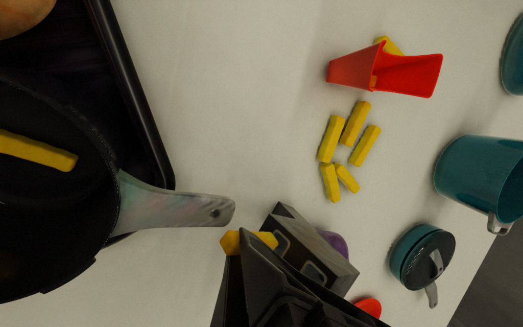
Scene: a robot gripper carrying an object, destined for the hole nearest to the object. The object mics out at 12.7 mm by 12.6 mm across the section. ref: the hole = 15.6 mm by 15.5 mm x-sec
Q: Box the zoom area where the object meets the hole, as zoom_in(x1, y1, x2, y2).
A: zoom_in(230, 190, 330, 290)
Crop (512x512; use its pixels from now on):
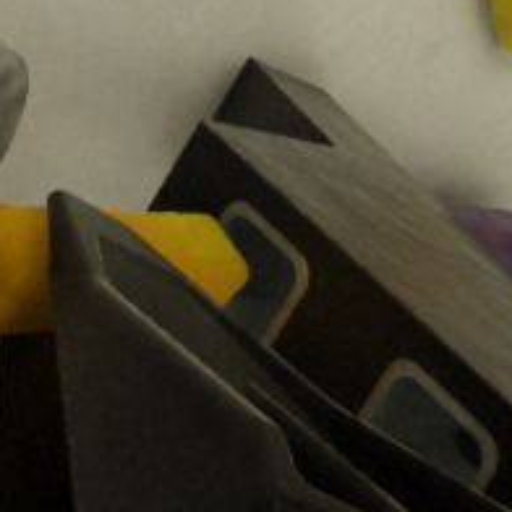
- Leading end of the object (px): (215, 268)
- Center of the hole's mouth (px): (244, 280)
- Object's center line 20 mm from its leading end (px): (140, 269)
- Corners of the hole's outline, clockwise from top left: (237, 207), (303, 271), (251, 357), (188, 288)
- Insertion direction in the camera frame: [0.63, 0.28, 0.73]
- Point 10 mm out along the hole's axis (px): (205, 278)
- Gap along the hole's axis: 2.1 mm
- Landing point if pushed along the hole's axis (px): (223, 268)
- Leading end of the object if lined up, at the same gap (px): (236, 280)
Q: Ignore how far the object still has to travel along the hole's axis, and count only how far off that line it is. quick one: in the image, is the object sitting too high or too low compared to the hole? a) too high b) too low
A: a
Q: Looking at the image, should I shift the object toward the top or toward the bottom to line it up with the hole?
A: Shift it toward the bottom of the image.
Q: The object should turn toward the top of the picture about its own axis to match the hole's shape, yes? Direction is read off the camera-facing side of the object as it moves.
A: Yes
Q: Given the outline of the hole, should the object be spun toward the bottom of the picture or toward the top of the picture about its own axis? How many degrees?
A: 11° up
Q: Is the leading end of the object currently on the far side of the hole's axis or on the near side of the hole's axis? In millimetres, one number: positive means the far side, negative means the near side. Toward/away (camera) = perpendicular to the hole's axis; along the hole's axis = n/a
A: 4.0
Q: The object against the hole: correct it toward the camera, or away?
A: toward the camera
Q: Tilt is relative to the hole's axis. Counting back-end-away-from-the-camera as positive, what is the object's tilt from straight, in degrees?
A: -4 degrees
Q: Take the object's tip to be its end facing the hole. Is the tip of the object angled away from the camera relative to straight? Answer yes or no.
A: yes
